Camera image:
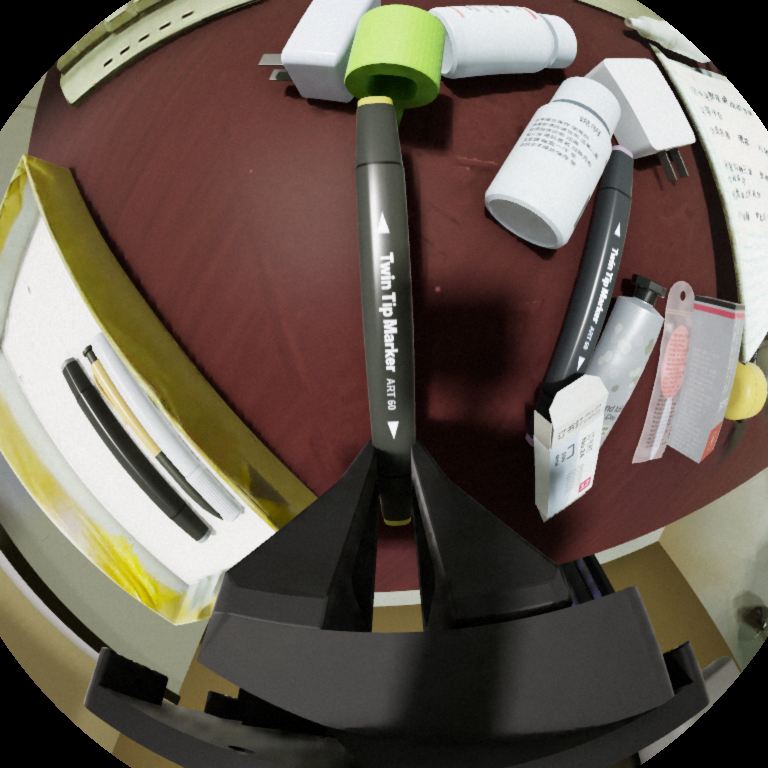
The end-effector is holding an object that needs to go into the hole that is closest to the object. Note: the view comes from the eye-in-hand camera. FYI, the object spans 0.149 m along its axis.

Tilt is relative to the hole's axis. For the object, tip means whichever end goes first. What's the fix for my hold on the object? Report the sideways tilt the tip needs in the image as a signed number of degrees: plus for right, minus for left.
10°
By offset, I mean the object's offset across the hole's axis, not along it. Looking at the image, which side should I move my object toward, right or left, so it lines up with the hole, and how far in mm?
Right, 4 mm
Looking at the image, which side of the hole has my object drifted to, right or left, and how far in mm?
Left, 4 mm
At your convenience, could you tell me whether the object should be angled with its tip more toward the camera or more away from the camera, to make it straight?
Toward
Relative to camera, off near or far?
Far
